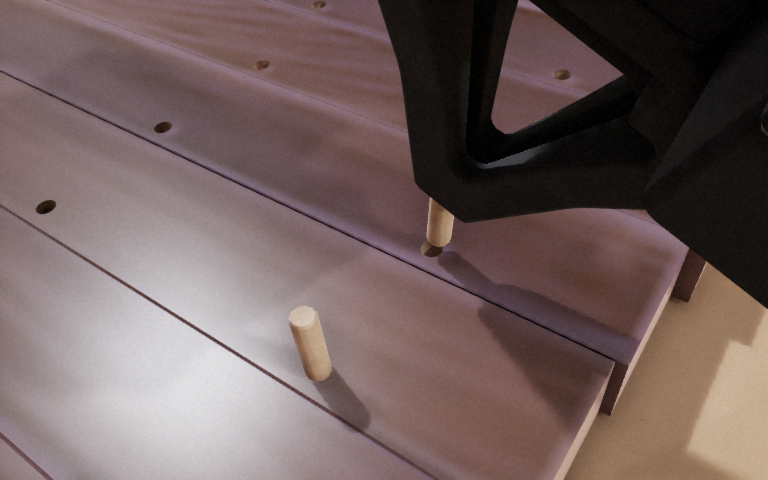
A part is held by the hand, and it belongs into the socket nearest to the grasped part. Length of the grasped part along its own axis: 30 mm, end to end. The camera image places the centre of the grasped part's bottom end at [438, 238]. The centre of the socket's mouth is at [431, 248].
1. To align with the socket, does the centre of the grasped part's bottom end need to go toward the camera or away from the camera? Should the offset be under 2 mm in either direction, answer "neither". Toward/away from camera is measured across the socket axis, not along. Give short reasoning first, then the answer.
Lower end at [438, 238], socket at [431, 248]
Gap along the axis ≈ 4.2 mm
Pushed straight in, it lands at [438, 250]
Its miss has a component of 2.3 px toward the camera
Scale that way ≈ 3.16 px/mm
Offset = 2.3 / 3.16 = 0.7 mm
Answer: neither

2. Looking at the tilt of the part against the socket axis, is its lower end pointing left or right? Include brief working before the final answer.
Lower end at [438, 238]
10 mm back along its center line: [441, 211]
If it were straight, that would be at [437, 208]
The difference has a component of 3.8 px right
At about 4.52 px/mm, that's 3.8 / 4.52 = 0.8 mm
Its tail end leans asin(0.8 / 10) = 5° that way, so its lower end points left
Answer: left

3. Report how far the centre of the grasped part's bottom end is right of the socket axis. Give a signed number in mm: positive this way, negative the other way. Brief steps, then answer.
Lower end at [438, 238], socket at [431, 248]
Gap along the axis ≈ 4.2 mm
Pushed straight in, it lands at [438, 250]
Its miss has a component of 6.9 px right
Scale that way ≈ 4.2 px/mm
Offset = 6.9 / 4.2 = 1.6 mm
Answer: 1.6

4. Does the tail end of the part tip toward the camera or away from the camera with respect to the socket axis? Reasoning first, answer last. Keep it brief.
If it were straight, the part would be seen about 42° from end-on
It's seen about 38° from end-on
Its tail end leans 42 - 38 = 4° toward the camera, so its lower end points away from the camera
Answer: toward

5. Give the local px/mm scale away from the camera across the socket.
3.1

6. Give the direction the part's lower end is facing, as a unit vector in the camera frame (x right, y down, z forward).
[0.00, 0.61, 0.80]
